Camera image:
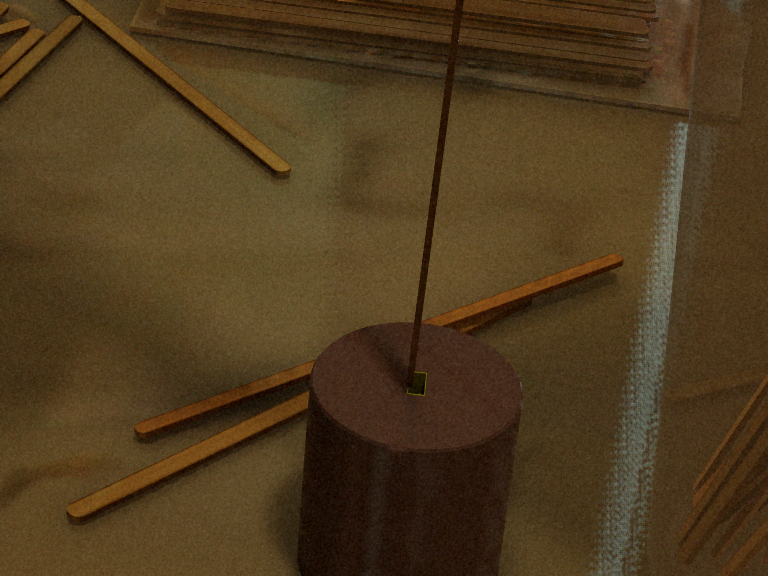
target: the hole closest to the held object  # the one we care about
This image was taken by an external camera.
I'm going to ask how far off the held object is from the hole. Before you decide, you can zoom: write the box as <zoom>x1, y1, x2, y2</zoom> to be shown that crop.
<zoom>330, 240, 500, 410</zoom>
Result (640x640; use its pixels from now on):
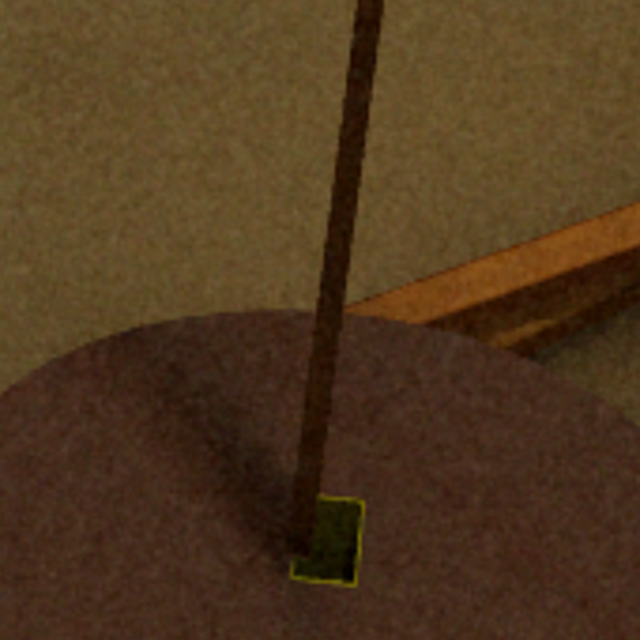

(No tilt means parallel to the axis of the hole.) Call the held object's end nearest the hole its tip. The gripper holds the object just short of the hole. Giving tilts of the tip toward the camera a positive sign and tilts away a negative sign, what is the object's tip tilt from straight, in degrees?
+2.2°

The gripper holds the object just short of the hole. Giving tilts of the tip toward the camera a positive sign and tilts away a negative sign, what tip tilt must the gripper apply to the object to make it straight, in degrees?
-2.2°

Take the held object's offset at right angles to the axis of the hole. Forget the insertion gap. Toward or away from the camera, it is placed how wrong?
Too much toward the camera

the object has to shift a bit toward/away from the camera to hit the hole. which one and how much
away, 1.3 mm

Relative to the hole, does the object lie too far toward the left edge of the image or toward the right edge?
It lies too far toward the left edge.

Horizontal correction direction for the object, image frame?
right

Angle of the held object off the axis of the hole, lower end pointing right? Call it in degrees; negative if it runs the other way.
-1.1

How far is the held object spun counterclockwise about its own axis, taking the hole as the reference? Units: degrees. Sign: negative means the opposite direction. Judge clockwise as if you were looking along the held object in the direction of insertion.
-1.1

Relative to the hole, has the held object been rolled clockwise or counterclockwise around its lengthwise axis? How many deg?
clockwise, 1.1 degrees

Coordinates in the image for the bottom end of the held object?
(298, 547)

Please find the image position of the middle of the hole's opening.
(327, 539)

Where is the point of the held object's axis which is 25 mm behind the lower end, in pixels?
(353, 129)

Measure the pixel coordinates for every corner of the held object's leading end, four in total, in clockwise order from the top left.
(289, 519), (315, 523), (308, 574), (282, 571)

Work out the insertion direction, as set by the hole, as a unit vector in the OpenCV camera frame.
[-0.08, 0.82, 0.56]

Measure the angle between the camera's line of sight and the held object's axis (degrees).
55.4 degrees

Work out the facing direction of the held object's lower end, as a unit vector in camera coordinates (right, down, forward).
[-0.10, 0.84, 0.53]

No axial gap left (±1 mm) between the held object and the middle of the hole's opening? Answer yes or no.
yes

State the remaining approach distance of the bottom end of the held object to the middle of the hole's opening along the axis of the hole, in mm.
0.3 mm

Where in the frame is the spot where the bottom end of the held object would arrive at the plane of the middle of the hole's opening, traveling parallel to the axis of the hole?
(298, 551)

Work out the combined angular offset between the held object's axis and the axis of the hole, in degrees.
2.5 degrees

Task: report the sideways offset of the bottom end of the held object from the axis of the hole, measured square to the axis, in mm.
1.9 mm
